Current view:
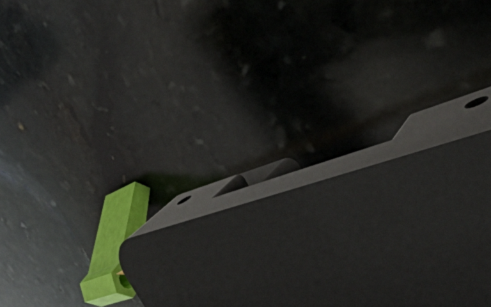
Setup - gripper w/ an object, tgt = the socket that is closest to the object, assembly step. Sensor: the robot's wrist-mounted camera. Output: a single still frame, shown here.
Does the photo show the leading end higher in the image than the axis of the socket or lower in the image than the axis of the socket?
Higher

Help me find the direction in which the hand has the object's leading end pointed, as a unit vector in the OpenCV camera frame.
[-0.71, 0.27, 0.65]

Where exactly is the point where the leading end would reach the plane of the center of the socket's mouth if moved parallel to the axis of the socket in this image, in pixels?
[115, 274]

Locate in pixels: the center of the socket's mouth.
[127, 278]

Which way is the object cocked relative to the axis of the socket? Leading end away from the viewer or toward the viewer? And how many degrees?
Unclear from this view: probably between 25 degrees toward and 20 degrees away. I'd look again from closer, or from another side.

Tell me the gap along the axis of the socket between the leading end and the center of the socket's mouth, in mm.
1.0 mm

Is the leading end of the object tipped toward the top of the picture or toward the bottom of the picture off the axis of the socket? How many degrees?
Unclear from this view: probably between 24 degrees up and 22 degrees down. A closer look or another angle would help.

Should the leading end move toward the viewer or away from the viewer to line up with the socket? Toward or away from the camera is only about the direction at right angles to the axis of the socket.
Away

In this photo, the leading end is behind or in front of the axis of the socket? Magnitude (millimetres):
In front, 5.9 mm

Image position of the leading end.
[116, 273]
